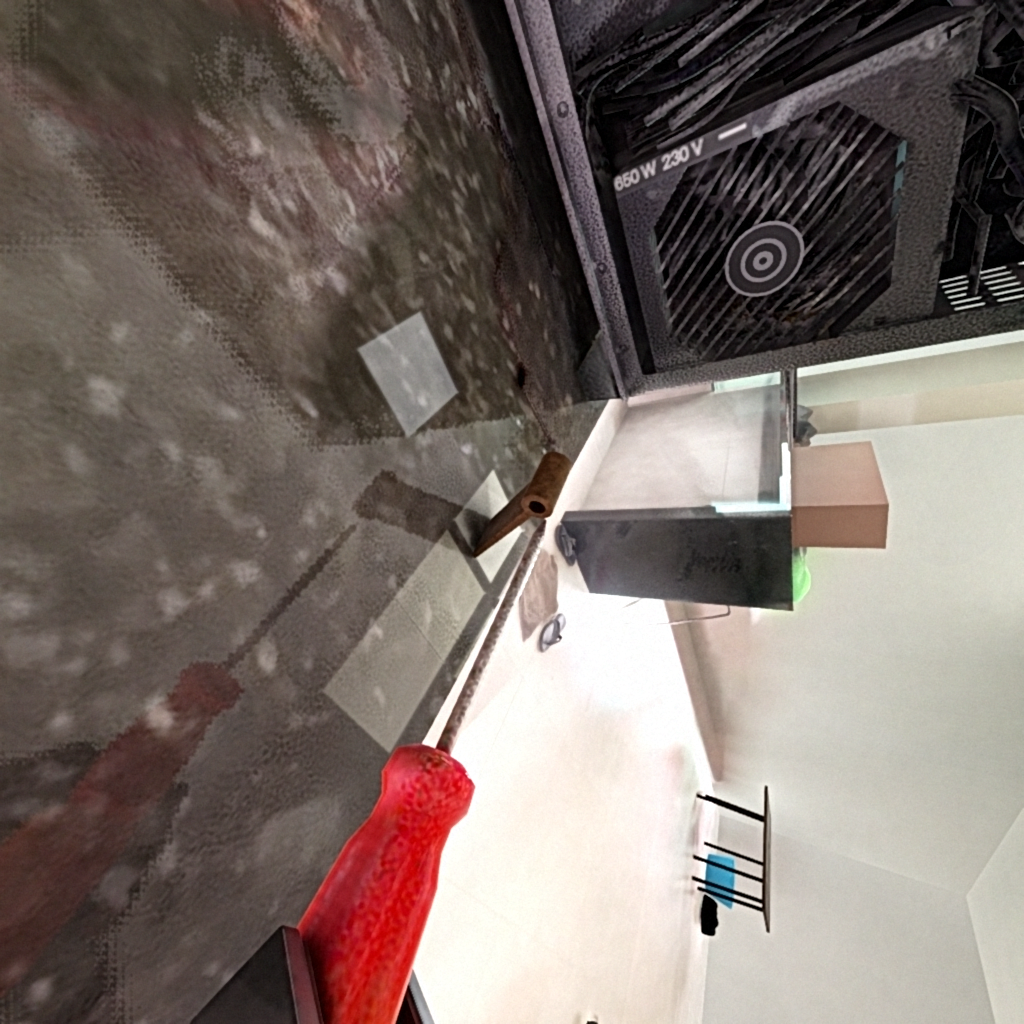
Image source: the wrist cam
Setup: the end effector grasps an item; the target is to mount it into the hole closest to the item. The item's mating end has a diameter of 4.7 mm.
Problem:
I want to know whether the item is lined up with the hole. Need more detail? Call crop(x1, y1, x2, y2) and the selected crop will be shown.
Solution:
crop(470, 470, 590, 590)
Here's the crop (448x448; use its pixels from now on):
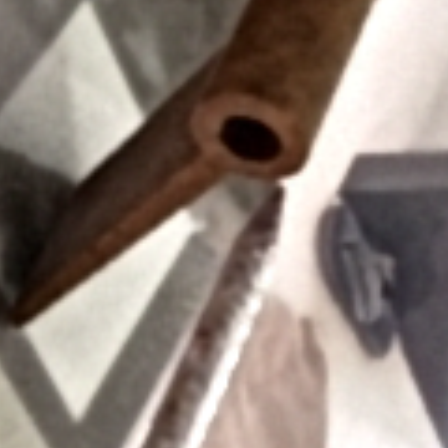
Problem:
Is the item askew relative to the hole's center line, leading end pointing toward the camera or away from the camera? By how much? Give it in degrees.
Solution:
4 deg away
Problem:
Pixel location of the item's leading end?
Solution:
[282, 187]
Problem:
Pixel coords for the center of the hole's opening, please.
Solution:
[249, 139]
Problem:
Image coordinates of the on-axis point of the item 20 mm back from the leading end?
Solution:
[219, 329]
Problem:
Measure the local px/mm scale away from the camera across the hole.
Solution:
5.7
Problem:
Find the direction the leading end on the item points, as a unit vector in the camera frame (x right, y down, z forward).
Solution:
[0.36, -0.68, 0.64]
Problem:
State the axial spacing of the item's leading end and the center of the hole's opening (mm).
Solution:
4.5
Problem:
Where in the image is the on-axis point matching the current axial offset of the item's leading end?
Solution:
[235, 169]
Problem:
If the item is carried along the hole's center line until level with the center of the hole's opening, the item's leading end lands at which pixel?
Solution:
[295, 157]
